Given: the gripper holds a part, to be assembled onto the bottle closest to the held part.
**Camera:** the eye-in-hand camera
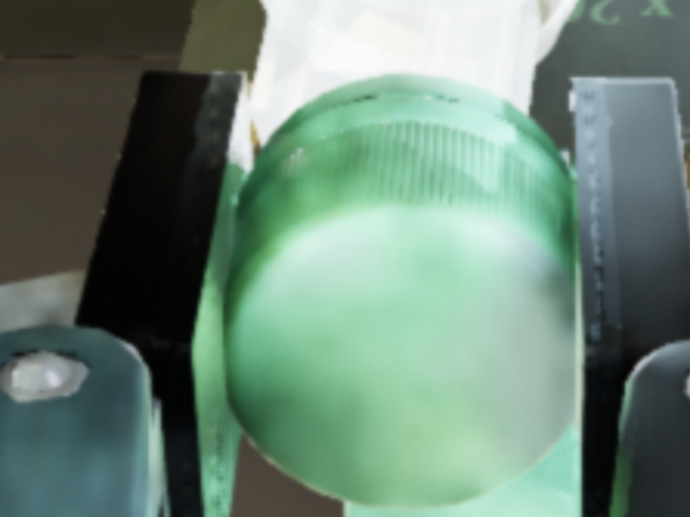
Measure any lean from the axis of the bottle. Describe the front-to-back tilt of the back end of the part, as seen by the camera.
Leaning toward the camera

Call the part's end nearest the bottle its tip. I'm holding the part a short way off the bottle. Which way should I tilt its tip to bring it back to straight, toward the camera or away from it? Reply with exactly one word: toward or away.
toward

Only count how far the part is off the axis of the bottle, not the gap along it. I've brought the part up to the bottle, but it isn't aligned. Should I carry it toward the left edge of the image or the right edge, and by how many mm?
The left edge, 2.8 mm

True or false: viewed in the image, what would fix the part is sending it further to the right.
False

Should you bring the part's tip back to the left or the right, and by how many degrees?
The right, 3°
